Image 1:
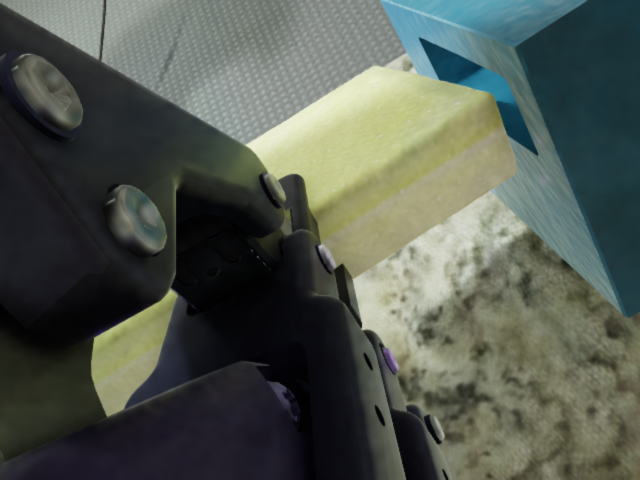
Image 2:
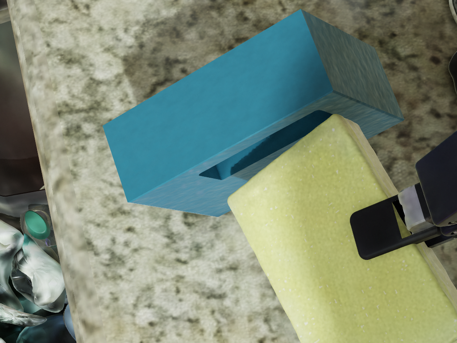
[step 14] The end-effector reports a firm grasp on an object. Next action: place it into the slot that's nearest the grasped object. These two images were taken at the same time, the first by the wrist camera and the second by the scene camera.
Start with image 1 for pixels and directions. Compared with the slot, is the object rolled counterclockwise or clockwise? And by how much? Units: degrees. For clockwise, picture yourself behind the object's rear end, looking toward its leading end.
Clockwise, 1°

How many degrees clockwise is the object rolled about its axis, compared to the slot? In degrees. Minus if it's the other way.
1

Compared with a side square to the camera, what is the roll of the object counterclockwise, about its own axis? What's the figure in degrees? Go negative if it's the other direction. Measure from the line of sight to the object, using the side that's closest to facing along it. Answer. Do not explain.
-23

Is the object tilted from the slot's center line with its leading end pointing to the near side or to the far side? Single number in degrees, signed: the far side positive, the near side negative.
11

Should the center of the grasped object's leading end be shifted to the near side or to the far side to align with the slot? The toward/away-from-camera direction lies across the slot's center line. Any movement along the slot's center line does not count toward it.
Far side
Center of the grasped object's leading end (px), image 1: [439, 107]
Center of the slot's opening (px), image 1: [469, 87]
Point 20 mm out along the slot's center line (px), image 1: [410, 124]
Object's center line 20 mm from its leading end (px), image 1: [380, 144]
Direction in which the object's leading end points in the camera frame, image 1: [0.84, -0.53, 0.07]
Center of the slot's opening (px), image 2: [267, 146]
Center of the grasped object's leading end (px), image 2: [289, 159]
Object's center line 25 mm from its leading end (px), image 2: [314, 202]
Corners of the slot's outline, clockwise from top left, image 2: [196, 174], [318, 108], [340, 117], [221, 180]
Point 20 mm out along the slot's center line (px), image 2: [282, 184]
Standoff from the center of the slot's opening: 12 mm
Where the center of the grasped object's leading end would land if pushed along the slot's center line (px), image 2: [281, 136]
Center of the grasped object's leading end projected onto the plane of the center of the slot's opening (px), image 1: [477, 83]

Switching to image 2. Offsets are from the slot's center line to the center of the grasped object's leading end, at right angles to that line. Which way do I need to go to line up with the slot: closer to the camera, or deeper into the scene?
Deeper into the scene.

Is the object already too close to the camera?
Yes
